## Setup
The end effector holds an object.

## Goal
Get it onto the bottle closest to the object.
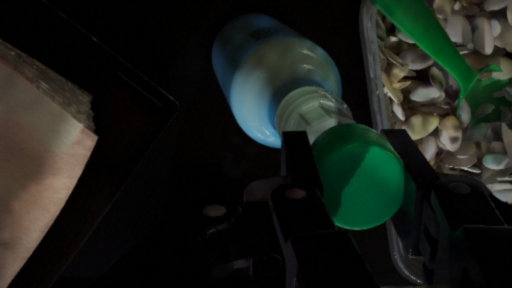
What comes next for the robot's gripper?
Swing the object's rear end 7 deg right and 2 deg down in the image, pivoting on its leading end. Then guide it straight on.
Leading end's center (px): (347, 164)
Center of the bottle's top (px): (331, 146)
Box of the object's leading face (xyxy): [304, 122, 390, 204]
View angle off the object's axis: 22 deg
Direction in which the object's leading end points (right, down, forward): [-0.03, -0.29, 0.96]
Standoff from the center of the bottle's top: 13 mm
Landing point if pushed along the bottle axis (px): (335, 149)
